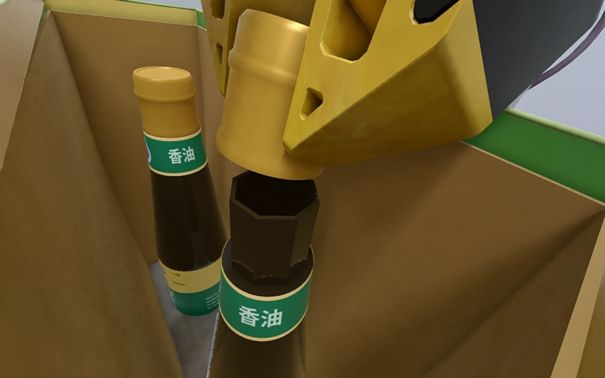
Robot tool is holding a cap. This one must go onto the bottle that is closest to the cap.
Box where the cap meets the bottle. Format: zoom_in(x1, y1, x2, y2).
zoom_in(160, 0, 430, 270)
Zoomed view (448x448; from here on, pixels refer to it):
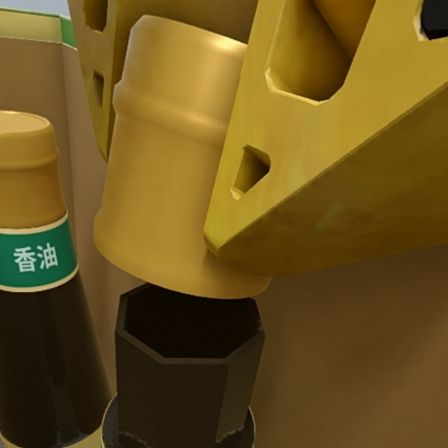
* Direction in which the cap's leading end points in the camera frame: [-0.30, 0.85, 0.44]
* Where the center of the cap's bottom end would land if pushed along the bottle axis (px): [183, 288]
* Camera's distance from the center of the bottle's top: 7.7 cm
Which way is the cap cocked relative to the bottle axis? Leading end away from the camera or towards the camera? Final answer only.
Towards
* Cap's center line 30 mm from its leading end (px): [231, 81]
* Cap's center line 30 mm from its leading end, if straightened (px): [198, 74]
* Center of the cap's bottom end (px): [185, 254]
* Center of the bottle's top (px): [192, 314]
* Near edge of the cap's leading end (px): [183, 293]
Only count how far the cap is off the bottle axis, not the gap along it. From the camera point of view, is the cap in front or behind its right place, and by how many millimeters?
Behind, 8.4 mm
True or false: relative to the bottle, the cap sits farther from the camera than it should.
True
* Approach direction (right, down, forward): [-0.13, 0.80, 0.59]
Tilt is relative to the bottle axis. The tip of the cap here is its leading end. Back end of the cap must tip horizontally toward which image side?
Left
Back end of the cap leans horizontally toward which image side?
Right
